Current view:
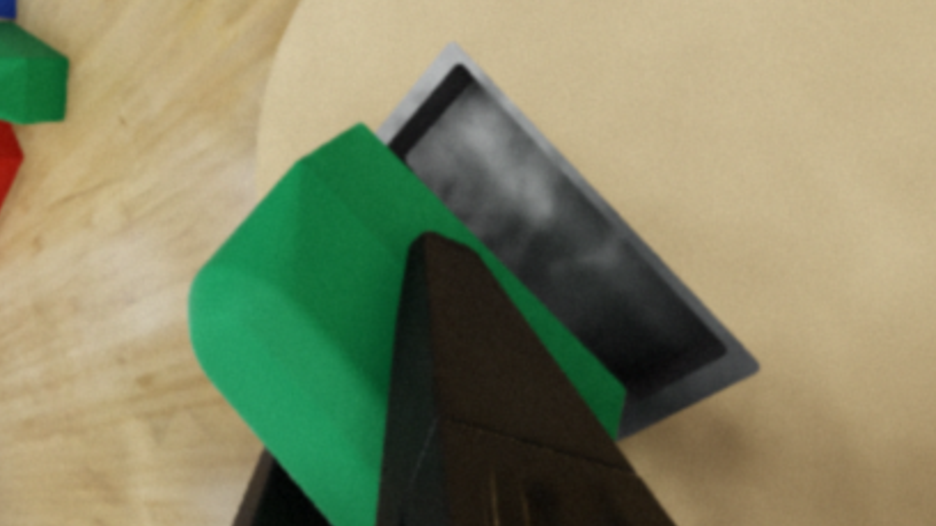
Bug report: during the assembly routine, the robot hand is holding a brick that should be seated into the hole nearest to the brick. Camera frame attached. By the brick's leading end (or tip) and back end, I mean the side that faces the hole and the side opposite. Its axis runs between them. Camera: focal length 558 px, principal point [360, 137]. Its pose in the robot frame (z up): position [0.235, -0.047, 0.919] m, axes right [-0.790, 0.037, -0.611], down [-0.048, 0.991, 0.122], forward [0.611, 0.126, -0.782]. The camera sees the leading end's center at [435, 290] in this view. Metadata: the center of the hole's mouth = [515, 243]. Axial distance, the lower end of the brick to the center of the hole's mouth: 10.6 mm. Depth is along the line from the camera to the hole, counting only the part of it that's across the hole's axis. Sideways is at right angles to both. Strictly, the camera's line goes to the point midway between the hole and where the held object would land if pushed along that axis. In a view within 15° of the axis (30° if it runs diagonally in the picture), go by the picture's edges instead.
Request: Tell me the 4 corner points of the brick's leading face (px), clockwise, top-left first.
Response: [360, 118], [629, 391], [503, 446], [287, 212]
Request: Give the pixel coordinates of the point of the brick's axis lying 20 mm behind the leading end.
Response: [384, 359]
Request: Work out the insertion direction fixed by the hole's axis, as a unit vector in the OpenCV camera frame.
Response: [0.61, -0.12, 0.78]
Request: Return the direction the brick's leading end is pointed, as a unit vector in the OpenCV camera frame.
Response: [0.52, -0.35, 0.78]
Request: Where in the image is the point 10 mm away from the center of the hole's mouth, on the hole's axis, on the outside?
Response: [492, 258]
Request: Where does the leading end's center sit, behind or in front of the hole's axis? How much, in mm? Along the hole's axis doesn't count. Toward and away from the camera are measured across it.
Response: behind, 14 mm
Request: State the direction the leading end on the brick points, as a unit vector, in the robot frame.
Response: [0.08, -0.23, -0.97]
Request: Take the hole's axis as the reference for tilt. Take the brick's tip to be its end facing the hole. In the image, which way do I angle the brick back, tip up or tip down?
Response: Tip down
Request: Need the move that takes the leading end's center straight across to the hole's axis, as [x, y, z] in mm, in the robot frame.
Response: [-11.5, -8.2, 0.0]
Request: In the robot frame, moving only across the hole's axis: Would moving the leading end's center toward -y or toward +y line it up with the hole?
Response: -y
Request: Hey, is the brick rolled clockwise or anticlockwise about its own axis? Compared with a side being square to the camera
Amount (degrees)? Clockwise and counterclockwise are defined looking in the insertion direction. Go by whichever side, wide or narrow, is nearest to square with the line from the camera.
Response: clockwise, 11 degrees
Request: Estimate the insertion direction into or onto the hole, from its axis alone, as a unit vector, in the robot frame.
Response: [0.00, 0.00, -1.00]
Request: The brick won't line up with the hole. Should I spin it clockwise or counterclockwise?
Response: Spin it 2° counterclockwise.
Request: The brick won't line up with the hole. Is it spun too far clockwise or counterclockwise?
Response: It's spun 2° too far clockwise.
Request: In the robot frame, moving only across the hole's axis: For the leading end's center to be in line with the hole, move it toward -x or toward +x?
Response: -x
